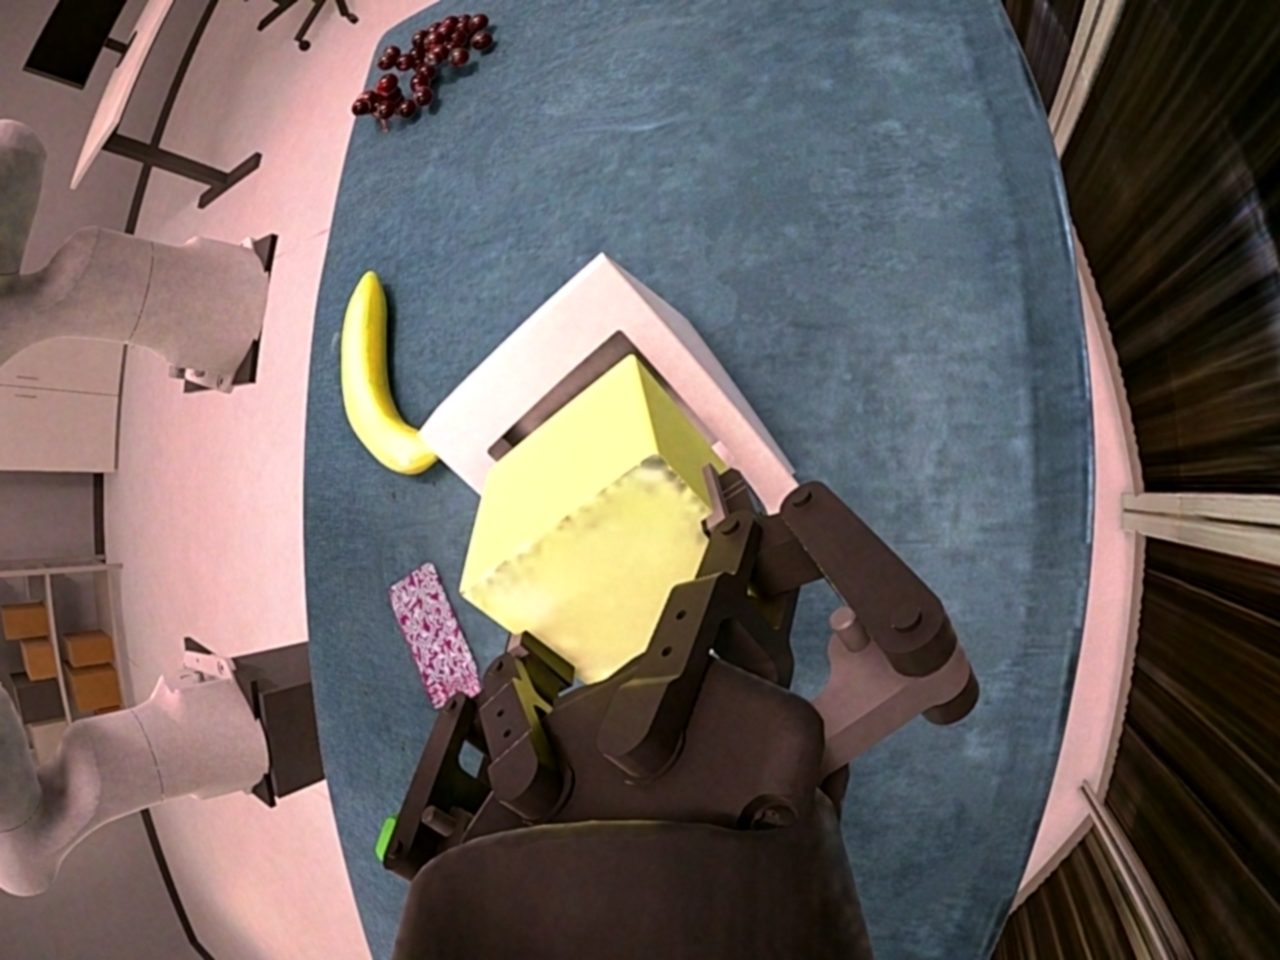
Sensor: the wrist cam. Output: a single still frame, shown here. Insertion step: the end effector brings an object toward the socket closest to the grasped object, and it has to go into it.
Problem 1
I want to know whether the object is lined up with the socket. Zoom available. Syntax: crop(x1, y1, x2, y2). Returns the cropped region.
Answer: crop(360, 300, 760, 700)
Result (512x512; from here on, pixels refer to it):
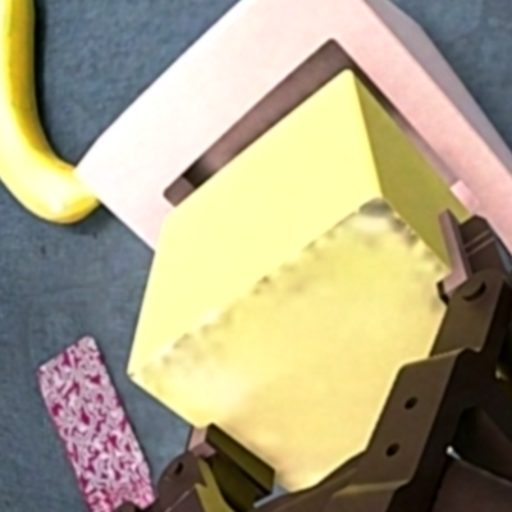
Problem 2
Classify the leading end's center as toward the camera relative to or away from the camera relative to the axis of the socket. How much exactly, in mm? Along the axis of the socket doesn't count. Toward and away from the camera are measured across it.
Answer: away, 3.4 mm
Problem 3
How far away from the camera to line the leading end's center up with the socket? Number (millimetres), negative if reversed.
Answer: -3.4
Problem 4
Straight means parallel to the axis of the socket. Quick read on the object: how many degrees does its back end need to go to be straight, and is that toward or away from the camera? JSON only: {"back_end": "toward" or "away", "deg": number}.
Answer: {"back_end": "toward", "deg": 7.1}
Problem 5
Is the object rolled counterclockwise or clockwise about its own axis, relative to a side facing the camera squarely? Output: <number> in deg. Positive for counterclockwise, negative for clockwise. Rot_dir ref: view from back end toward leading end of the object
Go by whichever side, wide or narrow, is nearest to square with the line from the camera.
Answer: 33.8
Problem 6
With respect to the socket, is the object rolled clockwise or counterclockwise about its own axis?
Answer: clockwise
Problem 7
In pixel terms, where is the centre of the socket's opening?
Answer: (322, 198)
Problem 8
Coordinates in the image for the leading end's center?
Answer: (329, 225)
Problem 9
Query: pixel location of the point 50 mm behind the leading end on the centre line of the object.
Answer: (341, 332)
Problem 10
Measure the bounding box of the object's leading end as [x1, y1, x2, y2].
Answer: [162, 67, 489, 352]
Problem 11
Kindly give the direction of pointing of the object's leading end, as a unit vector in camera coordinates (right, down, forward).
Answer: [-0.09, -0.52, 0.85]
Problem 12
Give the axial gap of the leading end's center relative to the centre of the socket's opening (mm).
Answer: 13.7 mm
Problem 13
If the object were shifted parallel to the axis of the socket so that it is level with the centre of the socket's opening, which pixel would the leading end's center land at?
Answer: (326, 207)
